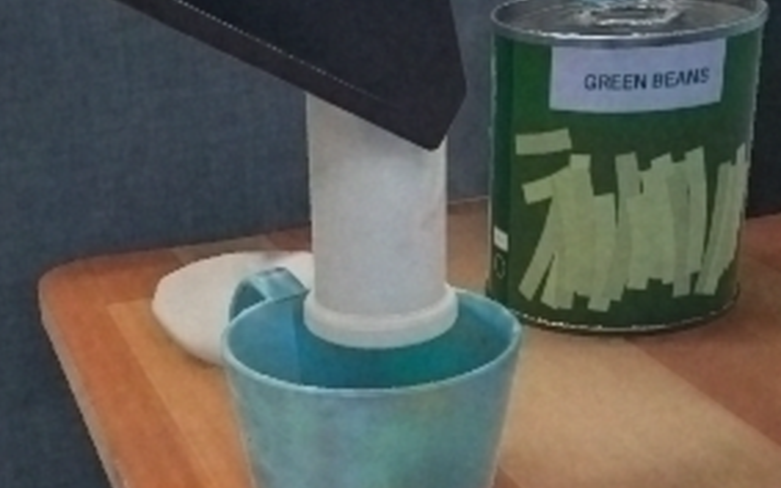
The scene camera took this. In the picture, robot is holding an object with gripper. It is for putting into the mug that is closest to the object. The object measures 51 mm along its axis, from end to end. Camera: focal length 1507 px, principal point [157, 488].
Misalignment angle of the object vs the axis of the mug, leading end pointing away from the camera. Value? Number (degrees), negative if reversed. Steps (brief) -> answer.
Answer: If it were straight, the object would be seen about 69° from end-on
It's seen about 67° from end-on
Its top leans 69 - 67 = 2° closer to the camera, so its leading end points farther from the camera
So: 2
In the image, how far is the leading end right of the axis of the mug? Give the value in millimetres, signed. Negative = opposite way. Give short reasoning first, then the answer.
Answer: Leading end at [380, 319], mug at [369, 331]
Gap along the axis ≈ 2.0 mm
Pushed straight in, it lands at [380, 329]
Its miss has a component of 11.5 px right
Scale that way ≈ 5.13 px/mm
Offset = 11.5 / 5.13 = 2.2 mm
So: 2.2
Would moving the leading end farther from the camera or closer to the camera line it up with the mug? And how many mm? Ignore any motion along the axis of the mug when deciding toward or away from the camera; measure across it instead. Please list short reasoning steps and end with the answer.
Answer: Leading end at [380, 319], mug at [369, 331]
Gap along the axis ≈ 2.0 mm
Pushed straight in, it lands at [380, 329]
Its miss has a component of 1.5 px farther from the camera
Scale that way ≈ 1.9 px/mm
Offset = 1.5 / 1.9 = 0.8 mm
So: 0.8 mm closer
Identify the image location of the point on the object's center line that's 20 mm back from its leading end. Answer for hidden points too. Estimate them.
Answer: [378, 222]
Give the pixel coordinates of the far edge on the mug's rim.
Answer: [368, 282]
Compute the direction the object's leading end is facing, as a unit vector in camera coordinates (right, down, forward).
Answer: [0.09, 0.87, 0.48]
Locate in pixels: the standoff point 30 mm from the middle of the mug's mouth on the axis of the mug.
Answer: [366, 182]
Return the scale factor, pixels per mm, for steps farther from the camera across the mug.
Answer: 1.9
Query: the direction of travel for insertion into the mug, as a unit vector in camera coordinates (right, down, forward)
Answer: [0.08, 0.88, 0.46]
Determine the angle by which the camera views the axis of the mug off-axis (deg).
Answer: 68
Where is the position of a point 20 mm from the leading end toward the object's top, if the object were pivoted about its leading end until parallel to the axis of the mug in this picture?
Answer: [378, 221]
